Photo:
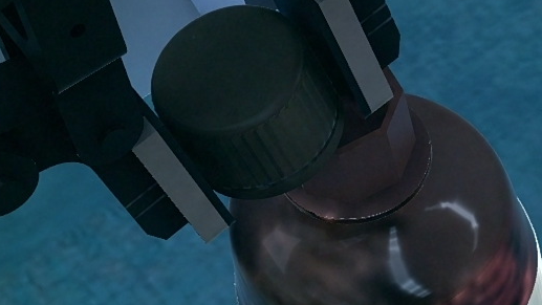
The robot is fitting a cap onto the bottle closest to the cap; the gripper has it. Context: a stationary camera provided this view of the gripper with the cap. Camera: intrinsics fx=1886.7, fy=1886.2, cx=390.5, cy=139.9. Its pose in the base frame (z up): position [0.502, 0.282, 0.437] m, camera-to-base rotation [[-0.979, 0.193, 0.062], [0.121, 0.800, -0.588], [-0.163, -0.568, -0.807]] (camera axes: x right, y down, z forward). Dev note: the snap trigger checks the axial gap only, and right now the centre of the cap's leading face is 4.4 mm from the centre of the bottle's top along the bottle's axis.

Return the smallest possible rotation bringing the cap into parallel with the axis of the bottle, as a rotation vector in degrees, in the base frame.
[-1, -8, 0]
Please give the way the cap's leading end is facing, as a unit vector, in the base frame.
[-0.14, 0.02, -0.99]
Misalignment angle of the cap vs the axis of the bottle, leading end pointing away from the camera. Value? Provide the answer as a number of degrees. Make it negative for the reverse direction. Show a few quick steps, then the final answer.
Leading end at [265, 130]
10 mm back along its center line: [245, 99]
If it were straight, that would be at [253, 98]
The difference has a component of 2.1 px away from the camera
At about 4.4 px/mm, that's 2.1 / 4.4 = 0.5 mm
Its upper end leans asin(0.5 / 10) = 3° that way, so its leading end points towards the camera
Final answer: -3
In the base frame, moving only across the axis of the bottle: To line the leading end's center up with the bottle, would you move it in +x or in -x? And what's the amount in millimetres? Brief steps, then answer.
Move right ≈ 14.1 mm, along [-0.98, -0.17, 0.00]
Move away from the camera ≈ 4.9 mm, along [0.17, -0.98, 0.00]
x: 14.1 × -0.98 + 4.9 × 0.17 = -13.0 mm
Final answer: 13.0 mm -x
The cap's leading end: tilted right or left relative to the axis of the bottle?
Right
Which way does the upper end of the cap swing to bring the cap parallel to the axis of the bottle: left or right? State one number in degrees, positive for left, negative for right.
-8
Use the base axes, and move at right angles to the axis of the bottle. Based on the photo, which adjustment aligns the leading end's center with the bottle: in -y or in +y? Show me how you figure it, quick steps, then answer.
Move right ≈ 14.1 mm, along [-0.98, -0.17, 0.00]
Move away from the camera ≈ 4.9 mm, along [0.17, -0.98, 0.00]
y: 14.1 × -0.17 + 4.9 × -0.98 = -7.2 mm
Final answer: -y
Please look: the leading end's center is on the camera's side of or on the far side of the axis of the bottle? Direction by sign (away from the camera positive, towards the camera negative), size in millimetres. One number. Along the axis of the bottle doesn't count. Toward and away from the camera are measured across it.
-4.9
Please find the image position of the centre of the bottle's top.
[335, 99]
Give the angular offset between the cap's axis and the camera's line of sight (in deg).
41
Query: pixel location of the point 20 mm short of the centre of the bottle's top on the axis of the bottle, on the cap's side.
[314, 33]
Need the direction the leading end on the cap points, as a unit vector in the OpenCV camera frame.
[0.30, 0.55, 0.78]
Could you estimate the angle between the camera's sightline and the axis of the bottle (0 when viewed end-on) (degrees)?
38
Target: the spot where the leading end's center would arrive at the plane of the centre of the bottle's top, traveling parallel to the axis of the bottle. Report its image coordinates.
[270, 144]
